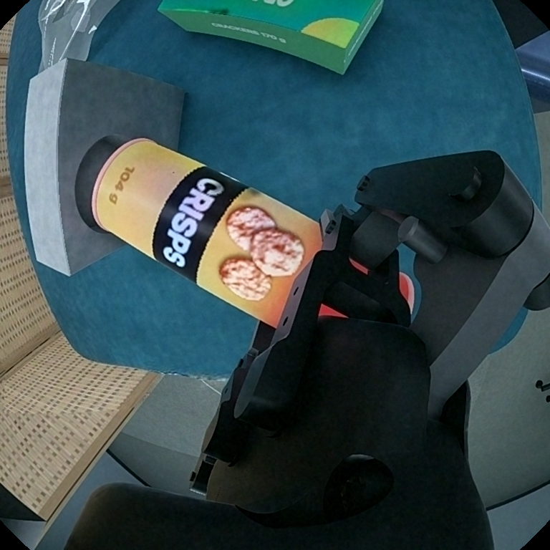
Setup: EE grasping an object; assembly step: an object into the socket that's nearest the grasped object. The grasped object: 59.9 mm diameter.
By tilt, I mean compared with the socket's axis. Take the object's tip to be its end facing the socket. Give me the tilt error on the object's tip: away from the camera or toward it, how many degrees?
Toward the camera, 5°
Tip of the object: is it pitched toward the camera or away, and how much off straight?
Toward, 5°
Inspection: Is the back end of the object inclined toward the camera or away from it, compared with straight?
The back end is inclined 5° away from the camera.
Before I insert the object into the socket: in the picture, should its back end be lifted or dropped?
Lifted
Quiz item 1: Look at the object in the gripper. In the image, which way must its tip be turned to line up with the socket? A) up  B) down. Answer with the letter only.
B
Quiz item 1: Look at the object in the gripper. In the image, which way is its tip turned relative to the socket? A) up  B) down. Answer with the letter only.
A
